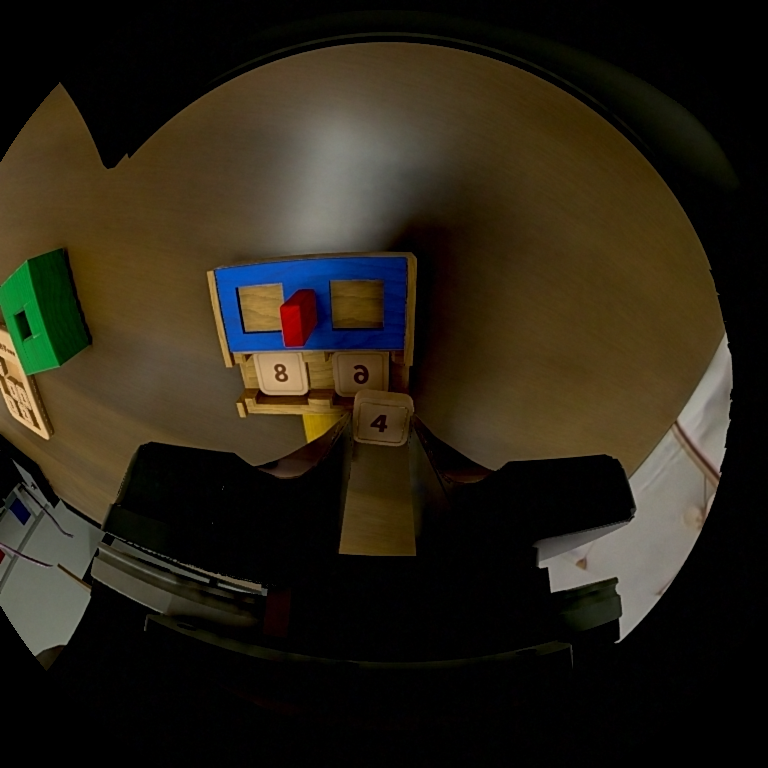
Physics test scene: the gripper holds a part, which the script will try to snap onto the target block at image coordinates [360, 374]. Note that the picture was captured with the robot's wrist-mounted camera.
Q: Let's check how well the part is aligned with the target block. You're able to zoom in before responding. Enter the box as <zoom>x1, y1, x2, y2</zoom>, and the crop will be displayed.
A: <zoom>300, 320, 460, 480</zoom>
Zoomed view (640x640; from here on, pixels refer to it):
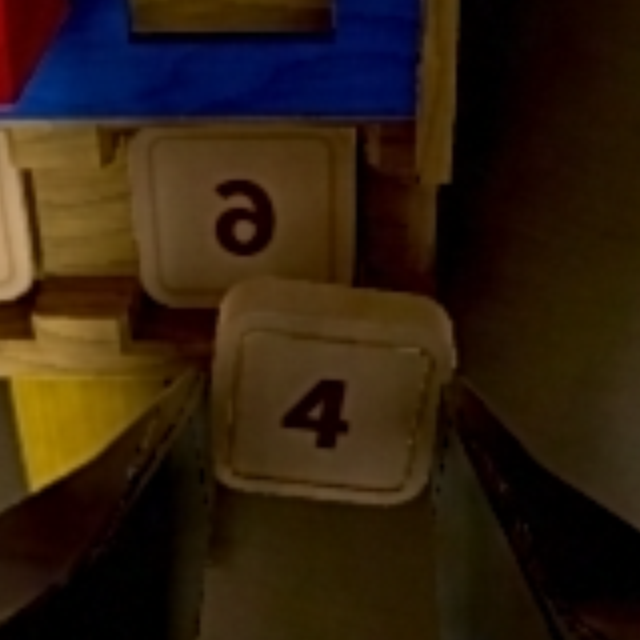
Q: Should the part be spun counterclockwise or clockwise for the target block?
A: Counterclockwise
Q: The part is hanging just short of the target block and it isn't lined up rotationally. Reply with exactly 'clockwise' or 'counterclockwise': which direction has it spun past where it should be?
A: clockwise
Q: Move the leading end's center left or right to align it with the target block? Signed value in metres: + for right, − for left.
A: -0.0117
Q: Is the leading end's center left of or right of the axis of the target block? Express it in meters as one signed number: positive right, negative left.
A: 0.0117
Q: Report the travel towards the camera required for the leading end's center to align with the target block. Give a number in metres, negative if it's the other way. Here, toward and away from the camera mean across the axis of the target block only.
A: 0.0164
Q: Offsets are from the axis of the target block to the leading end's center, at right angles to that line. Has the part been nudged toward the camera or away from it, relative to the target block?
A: Away from it
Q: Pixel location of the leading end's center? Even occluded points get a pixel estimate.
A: (327, 377)
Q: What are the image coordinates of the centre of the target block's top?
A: (242, 217)
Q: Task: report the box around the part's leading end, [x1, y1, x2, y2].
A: [207, 269, 458, 472]
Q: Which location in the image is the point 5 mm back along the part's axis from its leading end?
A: (326, 402)
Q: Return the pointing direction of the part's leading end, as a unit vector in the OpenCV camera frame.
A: [0.01, -0.52, 0.86]
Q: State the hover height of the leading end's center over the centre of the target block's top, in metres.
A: 0.0101 m
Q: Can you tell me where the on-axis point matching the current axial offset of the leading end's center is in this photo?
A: (237, 259)
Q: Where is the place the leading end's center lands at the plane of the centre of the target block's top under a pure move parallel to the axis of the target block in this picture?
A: (327, 331)
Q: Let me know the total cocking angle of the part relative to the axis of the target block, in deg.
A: 1 degree
